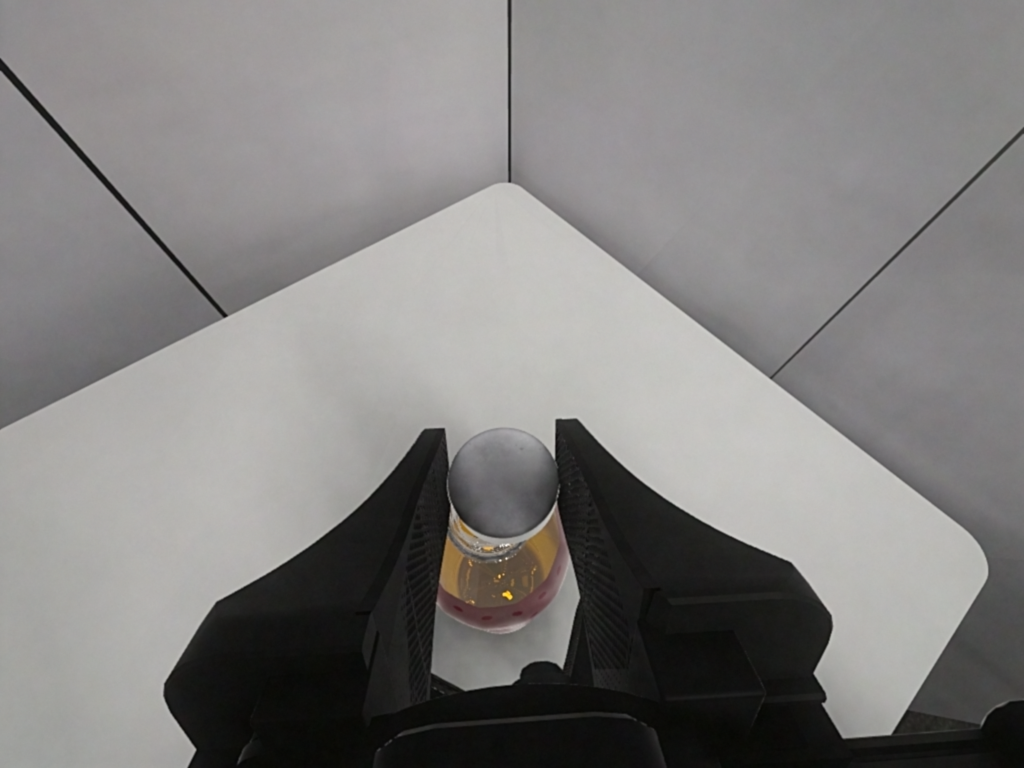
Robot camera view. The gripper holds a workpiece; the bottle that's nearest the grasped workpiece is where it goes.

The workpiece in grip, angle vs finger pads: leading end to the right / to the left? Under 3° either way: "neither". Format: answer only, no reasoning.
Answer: neither
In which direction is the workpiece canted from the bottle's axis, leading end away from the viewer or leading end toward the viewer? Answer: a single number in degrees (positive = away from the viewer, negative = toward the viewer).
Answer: 2
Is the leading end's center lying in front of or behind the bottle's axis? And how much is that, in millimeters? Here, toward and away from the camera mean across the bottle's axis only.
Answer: Behind, 1 mm
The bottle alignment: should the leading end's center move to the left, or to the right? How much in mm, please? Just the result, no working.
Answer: Left, 5 mm
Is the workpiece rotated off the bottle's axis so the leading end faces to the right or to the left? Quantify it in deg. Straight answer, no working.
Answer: Right, 2°
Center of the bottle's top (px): [487, 499]
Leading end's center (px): [505, 490]
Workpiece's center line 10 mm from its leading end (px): [503, 480]
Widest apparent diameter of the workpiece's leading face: 104 px
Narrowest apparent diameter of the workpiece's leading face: 102 px
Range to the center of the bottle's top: 13.5 cm
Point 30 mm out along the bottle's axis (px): [481, 464]
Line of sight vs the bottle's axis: 16°
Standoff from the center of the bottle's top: 5 mm
